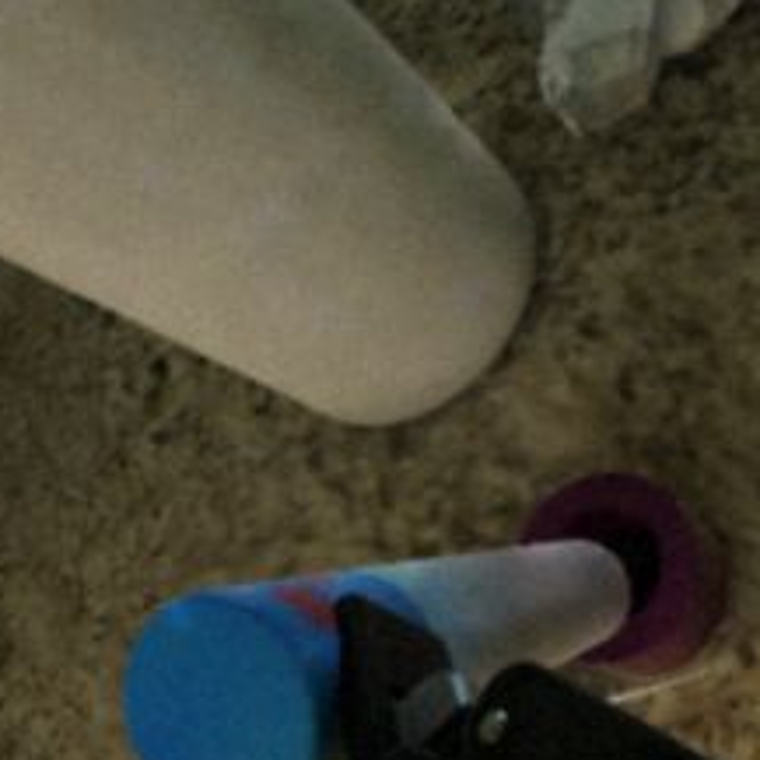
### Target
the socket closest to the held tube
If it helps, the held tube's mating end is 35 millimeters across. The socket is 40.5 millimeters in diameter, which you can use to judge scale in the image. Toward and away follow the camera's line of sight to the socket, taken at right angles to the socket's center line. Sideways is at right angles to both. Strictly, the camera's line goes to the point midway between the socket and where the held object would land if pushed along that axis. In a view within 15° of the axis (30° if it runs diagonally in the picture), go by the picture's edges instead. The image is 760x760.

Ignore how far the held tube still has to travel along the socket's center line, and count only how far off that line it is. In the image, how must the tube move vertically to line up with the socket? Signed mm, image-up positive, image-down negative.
+11.2 mm
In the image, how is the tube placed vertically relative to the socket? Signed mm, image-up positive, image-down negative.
-11.2 mm
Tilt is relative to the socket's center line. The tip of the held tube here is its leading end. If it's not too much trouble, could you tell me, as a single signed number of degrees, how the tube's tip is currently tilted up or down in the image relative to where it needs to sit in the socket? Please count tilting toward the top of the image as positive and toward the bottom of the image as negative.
+10.0°
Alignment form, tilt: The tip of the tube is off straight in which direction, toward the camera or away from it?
The tip is off straight by 12.2° away from the camera.
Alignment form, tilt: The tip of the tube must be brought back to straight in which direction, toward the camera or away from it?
The tip must be brought back 12.2° toward the camera.
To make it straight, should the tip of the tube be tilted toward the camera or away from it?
The tip should be tilted 12.2° toward the camera.
